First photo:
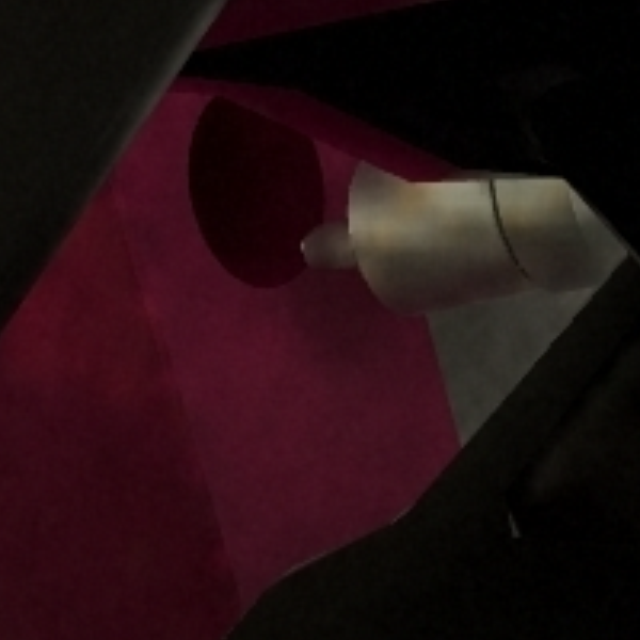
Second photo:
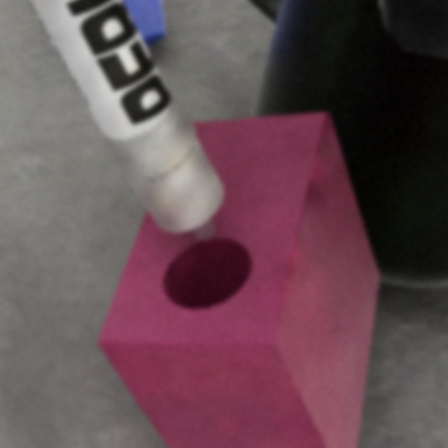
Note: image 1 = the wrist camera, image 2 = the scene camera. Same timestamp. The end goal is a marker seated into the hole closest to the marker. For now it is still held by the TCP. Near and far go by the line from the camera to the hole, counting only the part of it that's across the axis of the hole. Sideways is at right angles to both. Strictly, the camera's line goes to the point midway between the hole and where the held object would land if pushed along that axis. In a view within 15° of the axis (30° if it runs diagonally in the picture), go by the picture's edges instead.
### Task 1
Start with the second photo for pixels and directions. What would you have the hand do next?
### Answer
Swing the marker's rear end 5 deg to the right, pivoting on its leading end. Shift the marker 2.6 mm to the left and 4.6 mm nearer to the camera. Then guide it straight in.
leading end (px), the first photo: (307,253)
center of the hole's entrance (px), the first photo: (259,185)
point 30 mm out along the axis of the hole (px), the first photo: (633,121)
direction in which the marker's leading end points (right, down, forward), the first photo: [-0.87, 0.20, 0.46]
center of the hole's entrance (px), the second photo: (207,272)
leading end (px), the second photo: (209,236)
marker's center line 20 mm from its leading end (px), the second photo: (153,143)
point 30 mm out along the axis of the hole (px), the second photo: (136,118)
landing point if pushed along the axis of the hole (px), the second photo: (213,247)
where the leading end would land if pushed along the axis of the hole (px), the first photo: (281,256)
